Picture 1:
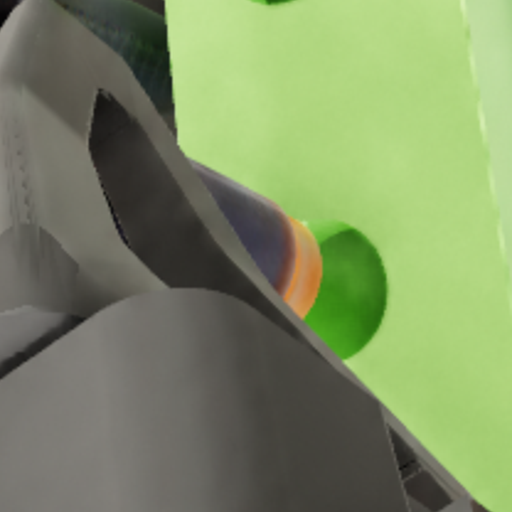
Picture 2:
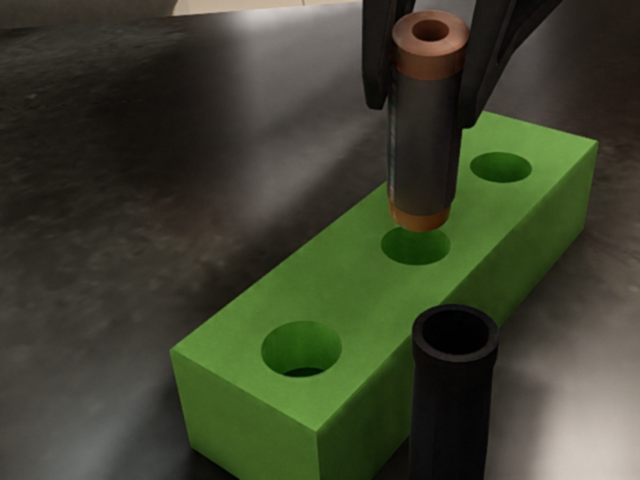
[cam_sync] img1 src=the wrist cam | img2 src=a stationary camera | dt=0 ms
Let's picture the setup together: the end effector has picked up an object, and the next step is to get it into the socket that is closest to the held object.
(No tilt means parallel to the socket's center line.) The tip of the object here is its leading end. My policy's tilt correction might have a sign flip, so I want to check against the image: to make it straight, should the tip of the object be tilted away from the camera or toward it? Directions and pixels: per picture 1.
The tip should be tilted away from the camera.
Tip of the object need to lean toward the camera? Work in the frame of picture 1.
No
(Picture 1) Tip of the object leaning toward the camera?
Yes
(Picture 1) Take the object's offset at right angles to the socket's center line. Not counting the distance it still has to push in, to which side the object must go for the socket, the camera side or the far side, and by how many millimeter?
To the camera side, 2.2 mm.
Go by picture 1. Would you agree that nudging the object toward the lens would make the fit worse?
No
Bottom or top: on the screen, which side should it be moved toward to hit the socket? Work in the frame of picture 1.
bottom
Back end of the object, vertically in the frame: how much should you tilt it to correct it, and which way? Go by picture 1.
9°, down
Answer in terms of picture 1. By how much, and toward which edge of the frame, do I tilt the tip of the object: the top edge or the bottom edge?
9° toward the top edge
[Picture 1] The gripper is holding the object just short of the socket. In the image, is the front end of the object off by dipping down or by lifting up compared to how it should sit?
down
